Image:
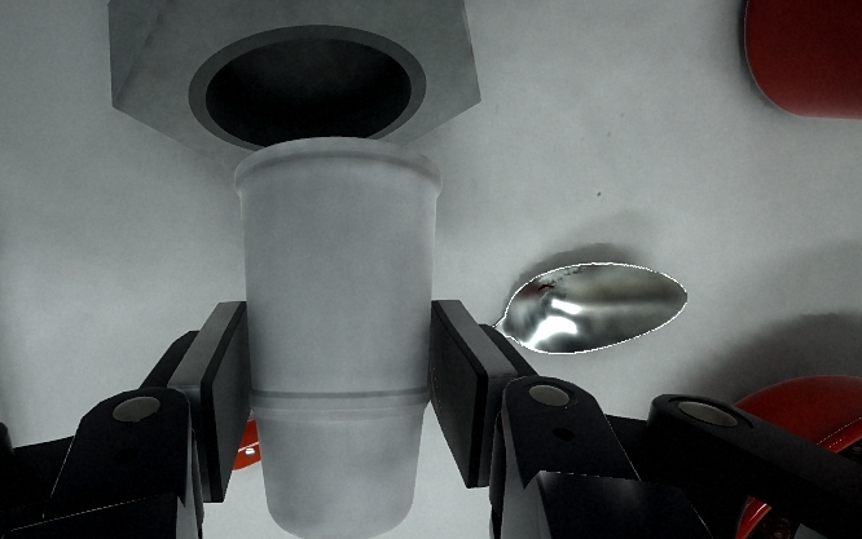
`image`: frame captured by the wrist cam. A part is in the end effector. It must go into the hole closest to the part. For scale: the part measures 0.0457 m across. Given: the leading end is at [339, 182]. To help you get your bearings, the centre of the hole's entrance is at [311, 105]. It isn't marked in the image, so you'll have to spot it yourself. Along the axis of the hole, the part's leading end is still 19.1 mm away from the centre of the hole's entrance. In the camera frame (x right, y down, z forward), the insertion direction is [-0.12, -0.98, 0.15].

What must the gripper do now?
Swing the part's back end 6 degrees right, pivoting on its leading end. Shift the part 0.43 cm left. Then guide it straight in.
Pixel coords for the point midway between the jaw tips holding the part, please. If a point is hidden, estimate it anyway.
[339, 335]
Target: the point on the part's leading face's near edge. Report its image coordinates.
[336, 135]
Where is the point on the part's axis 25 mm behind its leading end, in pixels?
[340, 292]
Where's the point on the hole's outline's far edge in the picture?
[318, 149]
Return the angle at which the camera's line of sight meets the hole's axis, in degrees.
60 degrees
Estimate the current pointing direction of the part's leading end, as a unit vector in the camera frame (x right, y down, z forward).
[-0.01, -0.99, 0.16]
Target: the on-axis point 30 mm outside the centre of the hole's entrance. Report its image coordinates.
[325, 231]
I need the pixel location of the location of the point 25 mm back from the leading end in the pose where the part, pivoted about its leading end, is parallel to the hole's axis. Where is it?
[352, 291]
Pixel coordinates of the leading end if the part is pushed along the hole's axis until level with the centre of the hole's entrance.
[330, 104]
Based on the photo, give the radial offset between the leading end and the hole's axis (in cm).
0.44 cm
